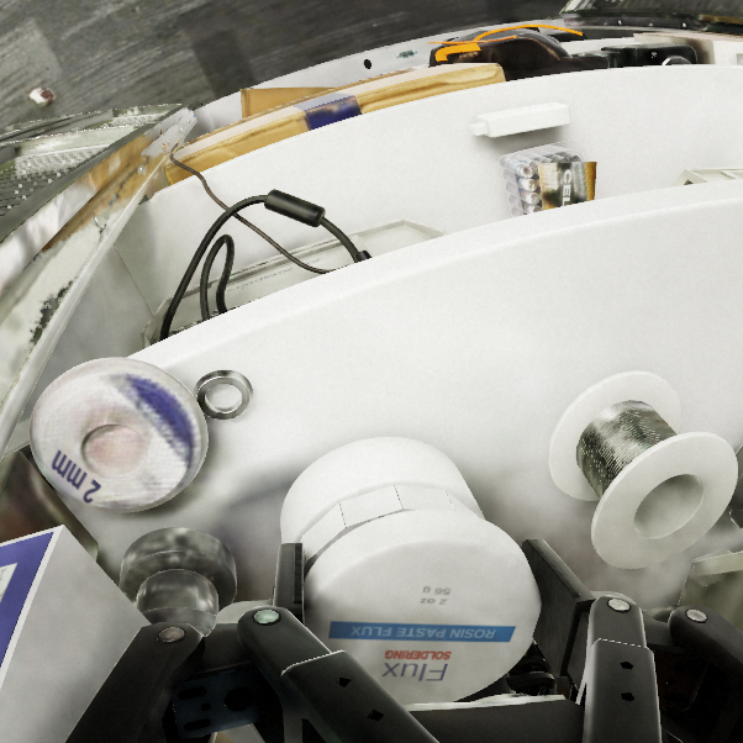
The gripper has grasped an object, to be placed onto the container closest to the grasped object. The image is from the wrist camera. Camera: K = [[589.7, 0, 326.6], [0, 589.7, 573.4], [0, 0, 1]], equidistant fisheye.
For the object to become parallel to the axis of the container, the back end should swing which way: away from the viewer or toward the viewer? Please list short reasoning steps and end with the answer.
If it were straight, the object would be seen about 54° from end-on
It's seen about 45° from end-on
Its back end leans 54 - 45 = 9° toward the viewer, so its leading end points away from the viewer
=> Away
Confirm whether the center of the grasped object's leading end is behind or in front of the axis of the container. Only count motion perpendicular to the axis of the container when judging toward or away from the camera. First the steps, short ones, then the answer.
Leading end at (416, 603), container at (396, 584)
Gap along the axis ≈ 9.5 mm
Pushed straight on, it lands at (408, 577)
Its miss has a component of 3.2 px toward the viewer
Scale that way ≈ 2.23 px/mm
Offset = 3.2 / 2.23 = 1.4 mm
=> In front
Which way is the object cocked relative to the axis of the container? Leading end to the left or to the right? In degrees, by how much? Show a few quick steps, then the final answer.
Leading end at (416, 603)
10 mm back along its center line: (422, 630)
If it were straight, that would be at (426, 633)
The difference has a component of 2.8 px to the left
At about 3.84 px/mm, that's 2.8 / 3.84 = 0.7 mm
Its back end leans asin(0.7 / 10) = 4° that way, so its leading end points to the right
=> Right, 4 deg
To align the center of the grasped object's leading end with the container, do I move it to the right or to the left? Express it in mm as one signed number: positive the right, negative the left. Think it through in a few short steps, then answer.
Leading end at (416, 603), container at (396, 584)
Gap along the axis ≈ 9.5 mm
Pushed straight on, it lands at (408, 577)
Its miss has a component of 12.9 px to the right
Scale that way ≈ 3.54 px/mm
Offset = 12.9 / 3.54 = 3.6 mm
=> -3.6
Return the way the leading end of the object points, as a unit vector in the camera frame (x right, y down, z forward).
[-0.04, -0.65, 0.76]
